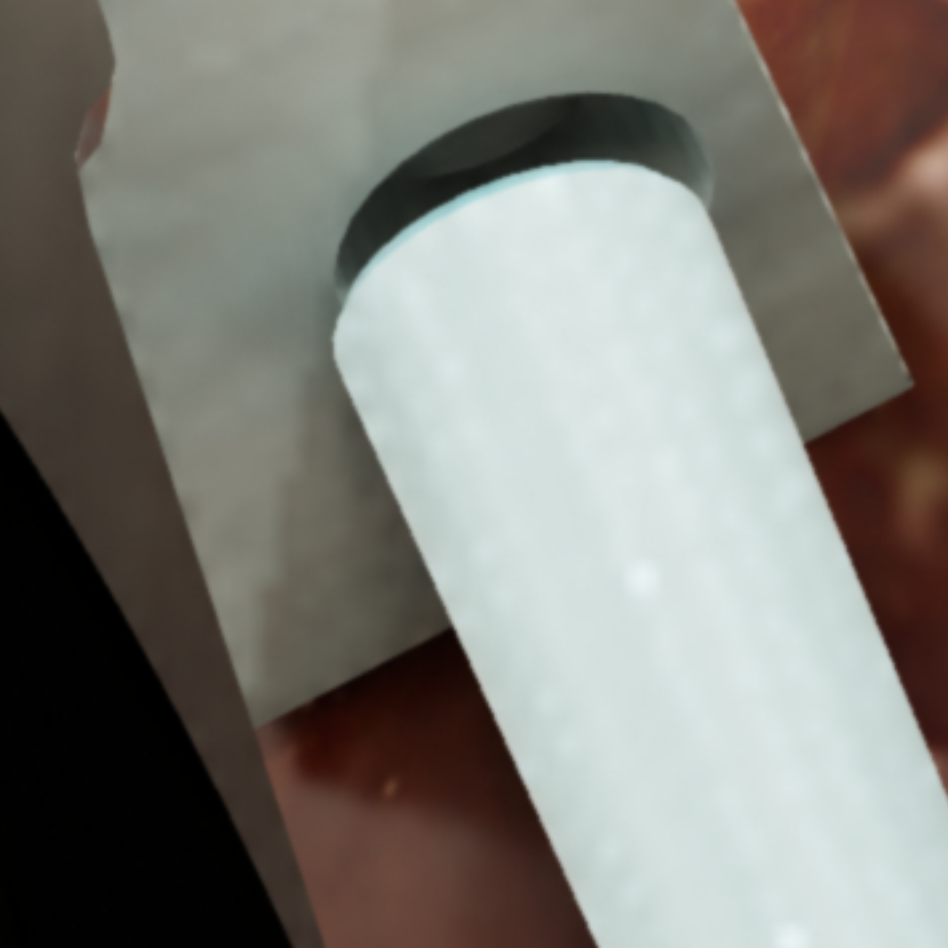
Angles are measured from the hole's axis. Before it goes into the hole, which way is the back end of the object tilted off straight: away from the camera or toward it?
The back end is tilted 6° away from the camera.
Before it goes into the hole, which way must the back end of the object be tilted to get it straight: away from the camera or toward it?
The back end must be tilted 6° toward the camera.
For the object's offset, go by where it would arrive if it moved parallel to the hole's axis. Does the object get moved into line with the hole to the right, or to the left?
right
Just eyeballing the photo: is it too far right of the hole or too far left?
It's too far left.
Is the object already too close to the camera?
Yes
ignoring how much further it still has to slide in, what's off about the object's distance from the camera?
it's too close
